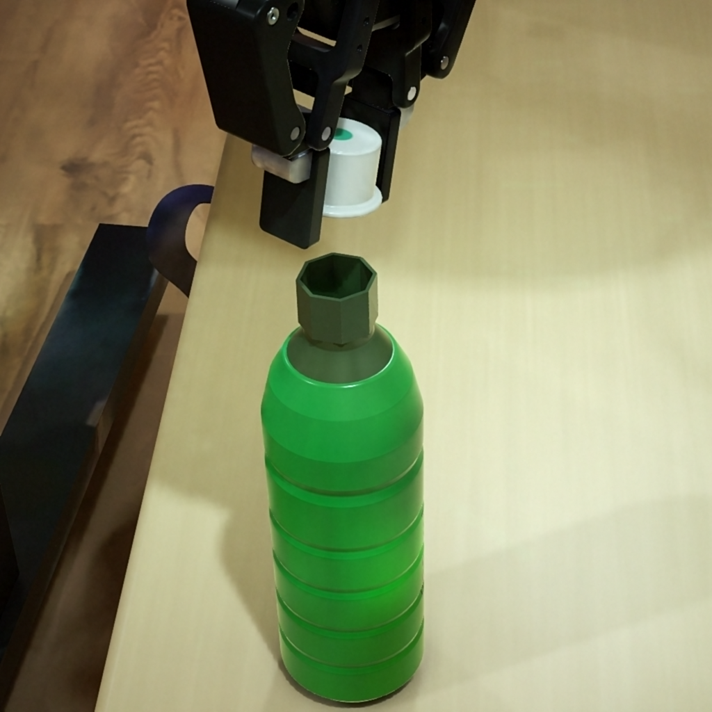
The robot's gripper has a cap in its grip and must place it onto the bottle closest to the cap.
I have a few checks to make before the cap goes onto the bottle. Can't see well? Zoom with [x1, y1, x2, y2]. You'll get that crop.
[170, 70, 460, 360]
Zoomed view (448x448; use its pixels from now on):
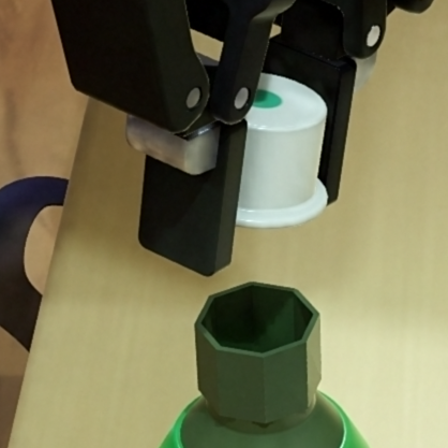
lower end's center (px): (246, 193)
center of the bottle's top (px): (257, 318)
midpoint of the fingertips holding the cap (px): (238, 226)
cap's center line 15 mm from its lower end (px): (255, 133)
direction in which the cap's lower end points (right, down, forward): [-0.13, 0.85, 0.51]
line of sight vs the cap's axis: 64 deg
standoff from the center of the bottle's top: 33.8 mm
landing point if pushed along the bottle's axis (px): (251, 313)
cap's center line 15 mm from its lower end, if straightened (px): (244, 137)

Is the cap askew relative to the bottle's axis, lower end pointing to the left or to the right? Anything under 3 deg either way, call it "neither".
left

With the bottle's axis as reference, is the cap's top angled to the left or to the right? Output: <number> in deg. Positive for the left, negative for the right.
-9

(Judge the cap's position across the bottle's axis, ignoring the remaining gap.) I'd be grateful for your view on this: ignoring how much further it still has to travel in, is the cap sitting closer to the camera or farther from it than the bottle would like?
farther

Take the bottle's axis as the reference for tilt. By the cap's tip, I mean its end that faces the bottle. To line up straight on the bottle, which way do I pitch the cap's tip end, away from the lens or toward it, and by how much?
Away from the lens, 8°

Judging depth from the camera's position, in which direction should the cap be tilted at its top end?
Toward the camera's position
